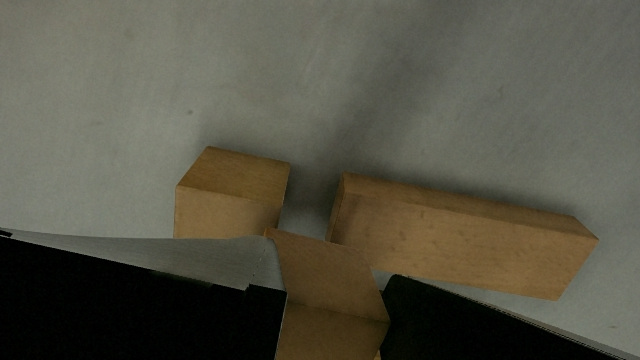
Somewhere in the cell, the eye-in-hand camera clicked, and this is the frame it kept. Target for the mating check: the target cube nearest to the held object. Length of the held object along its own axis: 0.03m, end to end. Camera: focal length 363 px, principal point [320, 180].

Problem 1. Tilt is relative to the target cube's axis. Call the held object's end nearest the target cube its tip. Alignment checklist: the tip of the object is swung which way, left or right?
left
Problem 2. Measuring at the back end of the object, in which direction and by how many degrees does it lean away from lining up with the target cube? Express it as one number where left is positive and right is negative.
-4°
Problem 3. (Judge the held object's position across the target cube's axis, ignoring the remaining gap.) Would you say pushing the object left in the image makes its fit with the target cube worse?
No
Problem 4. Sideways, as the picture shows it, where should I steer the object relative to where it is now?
Further left
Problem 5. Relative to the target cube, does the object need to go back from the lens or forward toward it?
Forward toward the lens, 5.2 mm.
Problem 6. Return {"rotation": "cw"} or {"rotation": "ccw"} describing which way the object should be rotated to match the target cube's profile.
{"rotation": "ccw"}
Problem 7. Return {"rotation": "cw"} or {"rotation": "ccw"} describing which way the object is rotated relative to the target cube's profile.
{"rotation": "cw"}
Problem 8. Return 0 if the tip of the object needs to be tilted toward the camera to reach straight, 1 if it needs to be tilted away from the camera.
0
